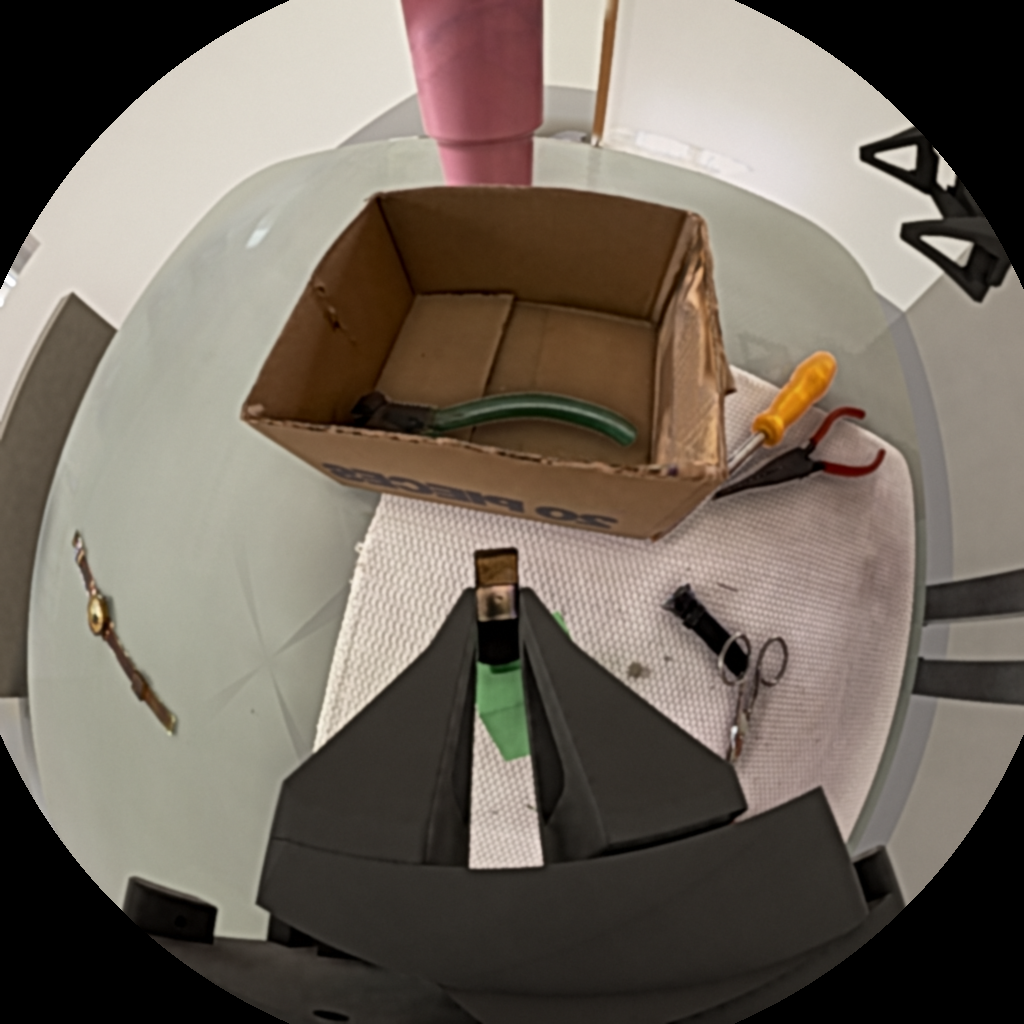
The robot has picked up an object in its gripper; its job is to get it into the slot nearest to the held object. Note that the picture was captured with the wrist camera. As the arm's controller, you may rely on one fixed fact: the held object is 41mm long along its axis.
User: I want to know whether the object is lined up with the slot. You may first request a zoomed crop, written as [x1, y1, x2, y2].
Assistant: [360, 470, 640, 750]
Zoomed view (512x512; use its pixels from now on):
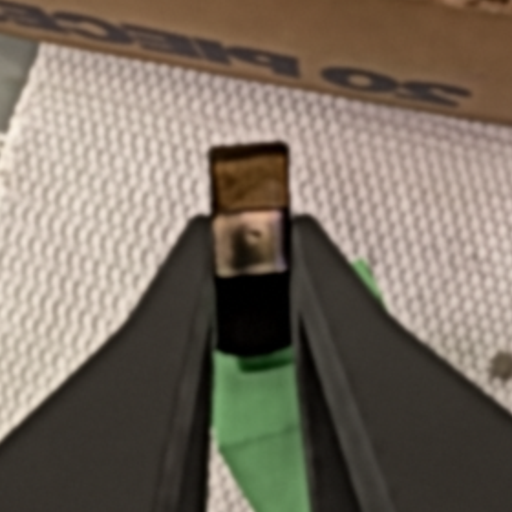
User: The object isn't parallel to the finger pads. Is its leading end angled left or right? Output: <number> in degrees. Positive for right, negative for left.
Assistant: 2
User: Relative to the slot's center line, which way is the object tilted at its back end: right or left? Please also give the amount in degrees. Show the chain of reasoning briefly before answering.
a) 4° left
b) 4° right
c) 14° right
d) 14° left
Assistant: Leading end at [256, 351]
30 mm back along its center line: [250, 209]
If it were straight, that would be at [199, 213]
The difference has a component of 49.0 px right
At about 6.64 px/mm, that's 49.0 / 6.64 = 7.4 mm
Its back end leans asin(7.4 / 30) = 14° that way, so its leading end points left
Final answer: c
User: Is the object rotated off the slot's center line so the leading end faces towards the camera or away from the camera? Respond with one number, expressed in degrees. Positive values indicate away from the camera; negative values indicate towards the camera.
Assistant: 5
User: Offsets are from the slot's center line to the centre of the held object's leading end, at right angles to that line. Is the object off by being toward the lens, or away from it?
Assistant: Toward the lens, 3.7 mm.
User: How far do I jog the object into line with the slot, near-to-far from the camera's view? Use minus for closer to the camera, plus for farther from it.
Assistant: +3.7 mm
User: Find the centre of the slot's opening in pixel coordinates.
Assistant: [295, 347]
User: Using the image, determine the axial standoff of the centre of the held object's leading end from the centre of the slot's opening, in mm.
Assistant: 5.9
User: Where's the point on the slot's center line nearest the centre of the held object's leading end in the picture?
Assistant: [286, 325]
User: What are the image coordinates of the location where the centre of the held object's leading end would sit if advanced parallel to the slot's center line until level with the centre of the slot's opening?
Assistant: [265, 373]
